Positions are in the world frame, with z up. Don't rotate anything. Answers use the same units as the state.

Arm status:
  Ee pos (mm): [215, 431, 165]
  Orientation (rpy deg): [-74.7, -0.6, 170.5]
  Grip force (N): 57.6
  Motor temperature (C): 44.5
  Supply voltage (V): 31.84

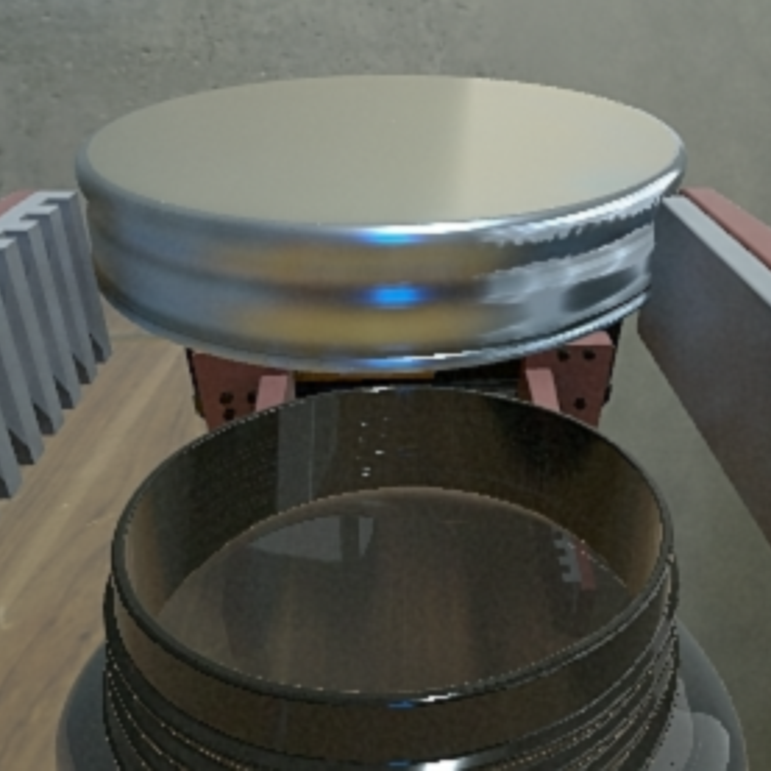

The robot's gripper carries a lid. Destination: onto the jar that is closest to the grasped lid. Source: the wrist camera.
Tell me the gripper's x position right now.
215 mm

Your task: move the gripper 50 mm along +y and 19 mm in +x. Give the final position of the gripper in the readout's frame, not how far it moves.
[234, 481, 165]
